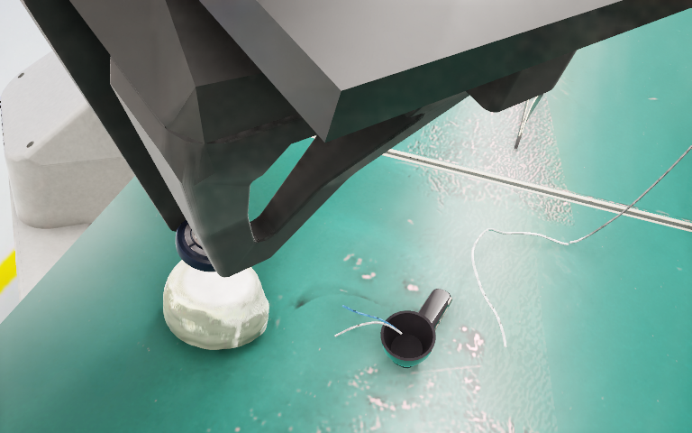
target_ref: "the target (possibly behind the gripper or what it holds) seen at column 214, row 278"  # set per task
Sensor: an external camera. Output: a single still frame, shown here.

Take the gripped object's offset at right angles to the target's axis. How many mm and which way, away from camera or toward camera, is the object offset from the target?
1 mm toward the camera.
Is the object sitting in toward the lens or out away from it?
in
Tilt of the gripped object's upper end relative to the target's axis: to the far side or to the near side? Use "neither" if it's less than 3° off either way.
near side
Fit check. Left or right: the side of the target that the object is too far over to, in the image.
Left
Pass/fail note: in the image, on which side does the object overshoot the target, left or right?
Left
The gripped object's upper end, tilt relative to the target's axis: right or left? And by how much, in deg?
7° right
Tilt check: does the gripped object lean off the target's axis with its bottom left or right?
left
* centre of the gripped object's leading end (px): x=209, y=245
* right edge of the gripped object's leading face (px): x=242, y=247
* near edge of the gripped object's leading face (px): x=208, y=272
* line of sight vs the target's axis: 46°
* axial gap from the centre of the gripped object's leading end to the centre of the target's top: 12 mm
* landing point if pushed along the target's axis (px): x=209, y=282
